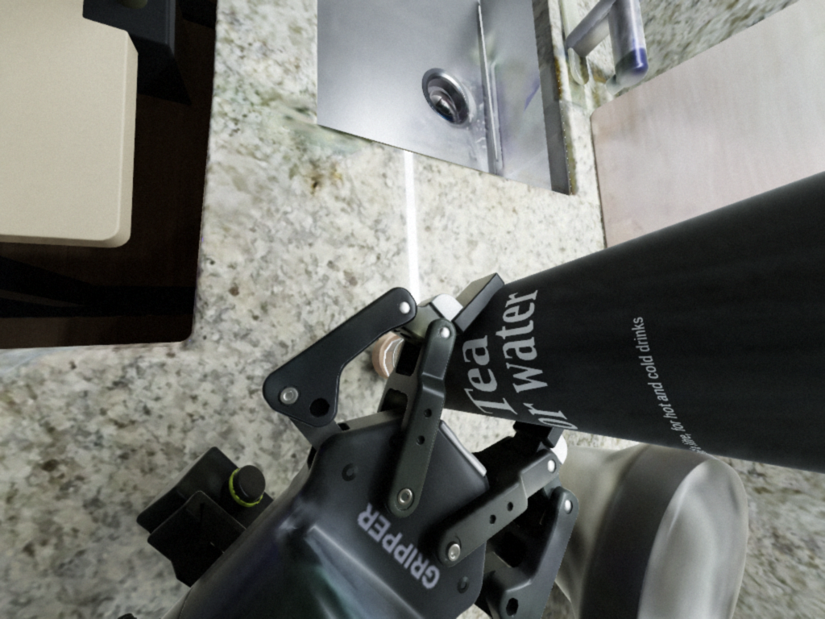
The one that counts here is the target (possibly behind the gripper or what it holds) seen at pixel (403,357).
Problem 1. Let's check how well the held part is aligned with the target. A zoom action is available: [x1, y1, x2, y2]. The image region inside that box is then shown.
[320, 220, 560, 460]
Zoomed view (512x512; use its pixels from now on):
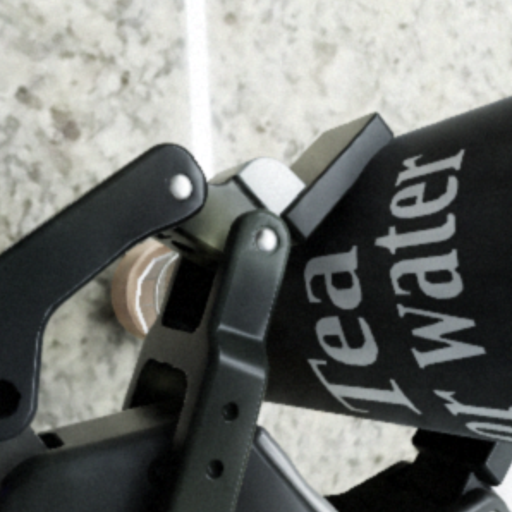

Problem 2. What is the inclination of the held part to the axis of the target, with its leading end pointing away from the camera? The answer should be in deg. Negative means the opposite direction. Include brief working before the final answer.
Leading end at (180, 299)
50 mm back along its center line: (250, 293)
If it were straight, that would be at (239, 306)
The difference has a component of 10.6 px away from the camera
At about 2.59 px/mm, that's 10.6 / 2.59 = 4.1 mm
Its tail end leans asin(4.1 / 50) = 5° that way, so its leading end points towards the camera
Final answer: -5

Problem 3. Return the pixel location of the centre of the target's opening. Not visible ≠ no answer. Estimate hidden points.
(177, 292)

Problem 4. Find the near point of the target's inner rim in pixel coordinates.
(131, 287)

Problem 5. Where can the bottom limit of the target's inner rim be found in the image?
(172, 343)

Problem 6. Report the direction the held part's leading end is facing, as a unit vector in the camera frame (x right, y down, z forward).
[-0.50, 0.20, 0.84]

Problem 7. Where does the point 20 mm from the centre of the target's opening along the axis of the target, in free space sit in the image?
(197, 294)

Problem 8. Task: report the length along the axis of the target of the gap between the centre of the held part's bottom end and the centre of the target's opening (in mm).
9.1 mm

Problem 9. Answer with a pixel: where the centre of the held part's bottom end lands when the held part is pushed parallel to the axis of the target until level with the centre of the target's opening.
(172, 298)

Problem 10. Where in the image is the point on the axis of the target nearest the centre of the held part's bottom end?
(186, 293)

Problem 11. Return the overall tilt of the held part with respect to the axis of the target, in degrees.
7 degrees
